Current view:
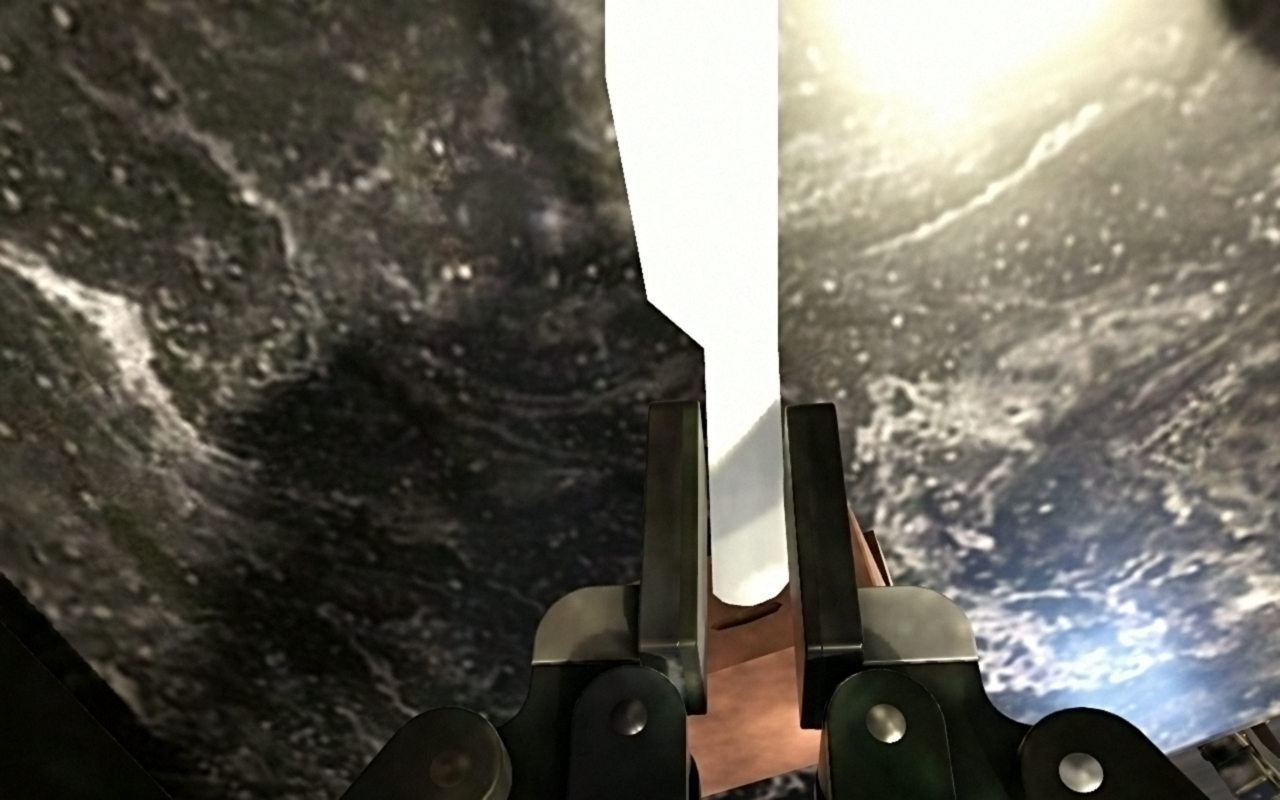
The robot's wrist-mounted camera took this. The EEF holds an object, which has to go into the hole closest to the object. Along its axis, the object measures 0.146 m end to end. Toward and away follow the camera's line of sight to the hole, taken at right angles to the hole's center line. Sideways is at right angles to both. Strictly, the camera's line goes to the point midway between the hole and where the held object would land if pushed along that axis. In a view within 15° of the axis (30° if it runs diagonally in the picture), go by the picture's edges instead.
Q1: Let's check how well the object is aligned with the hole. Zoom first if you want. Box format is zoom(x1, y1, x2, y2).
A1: zoom(530, 370, 870, 710)
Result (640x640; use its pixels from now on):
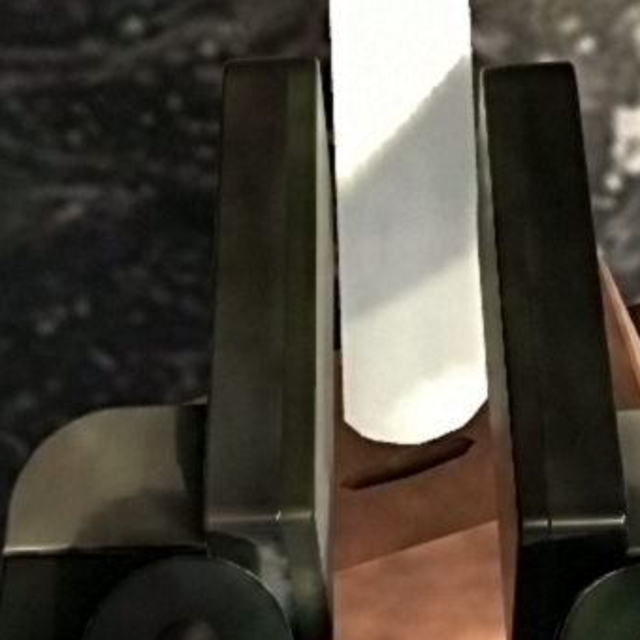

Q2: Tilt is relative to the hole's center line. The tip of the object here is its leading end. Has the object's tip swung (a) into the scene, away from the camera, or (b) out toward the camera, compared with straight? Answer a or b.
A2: a

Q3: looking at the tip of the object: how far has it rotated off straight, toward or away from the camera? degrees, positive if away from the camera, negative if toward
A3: +12°

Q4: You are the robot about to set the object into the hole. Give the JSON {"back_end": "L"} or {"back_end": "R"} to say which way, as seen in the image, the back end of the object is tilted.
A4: {"back_end": "R"}

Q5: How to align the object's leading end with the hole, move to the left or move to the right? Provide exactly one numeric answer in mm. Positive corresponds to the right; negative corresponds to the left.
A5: -2.5

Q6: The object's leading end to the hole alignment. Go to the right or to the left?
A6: Left

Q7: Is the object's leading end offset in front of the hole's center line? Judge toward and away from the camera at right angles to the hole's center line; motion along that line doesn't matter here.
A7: Yes

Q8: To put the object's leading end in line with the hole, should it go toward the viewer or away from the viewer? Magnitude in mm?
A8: Away, 3.5 mm

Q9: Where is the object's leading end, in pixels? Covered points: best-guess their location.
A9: [419, 435]

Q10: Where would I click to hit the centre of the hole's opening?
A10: [407, 465]

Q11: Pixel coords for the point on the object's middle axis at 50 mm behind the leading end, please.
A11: [389, 117]

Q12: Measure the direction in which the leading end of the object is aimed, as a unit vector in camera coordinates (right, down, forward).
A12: [0.13, 0.61, 0.78]

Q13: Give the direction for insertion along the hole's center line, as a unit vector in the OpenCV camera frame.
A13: [0.39, 0.64, 0.66]

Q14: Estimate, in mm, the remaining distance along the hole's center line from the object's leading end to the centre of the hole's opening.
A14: 7.8 mm

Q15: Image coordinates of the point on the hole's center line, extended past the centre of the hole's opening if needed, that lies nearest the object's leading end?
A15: [380, 423]

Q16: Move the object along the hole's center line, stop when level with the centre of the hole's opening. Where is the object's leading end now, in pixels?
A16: [445, 477]
